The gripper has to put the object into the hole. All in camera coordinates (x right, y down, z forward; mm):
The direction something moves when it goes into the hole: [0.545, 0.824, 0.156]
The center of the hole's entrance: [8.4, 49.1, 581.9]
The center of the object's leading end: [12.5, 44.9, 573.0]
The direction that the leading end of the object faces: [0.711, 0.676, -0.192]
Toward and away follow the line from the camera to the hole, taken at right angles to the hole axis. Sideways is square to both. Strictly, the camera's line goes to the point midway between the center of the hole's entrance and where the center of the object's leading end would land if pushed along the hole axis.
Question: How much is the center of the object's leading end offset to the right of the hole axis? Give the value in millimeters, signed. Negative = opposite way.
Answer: +5.5
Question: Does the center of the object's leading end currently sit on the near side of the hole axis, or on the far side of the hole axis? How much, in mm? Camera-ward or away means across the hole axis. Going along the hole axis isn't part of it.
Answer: 8.8 mm to the near side
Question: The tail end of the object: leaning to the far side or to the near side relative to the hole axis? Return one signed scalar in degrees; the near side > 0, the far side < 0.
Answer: -21
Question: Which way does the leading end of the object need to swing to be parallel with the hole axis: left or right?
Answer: left
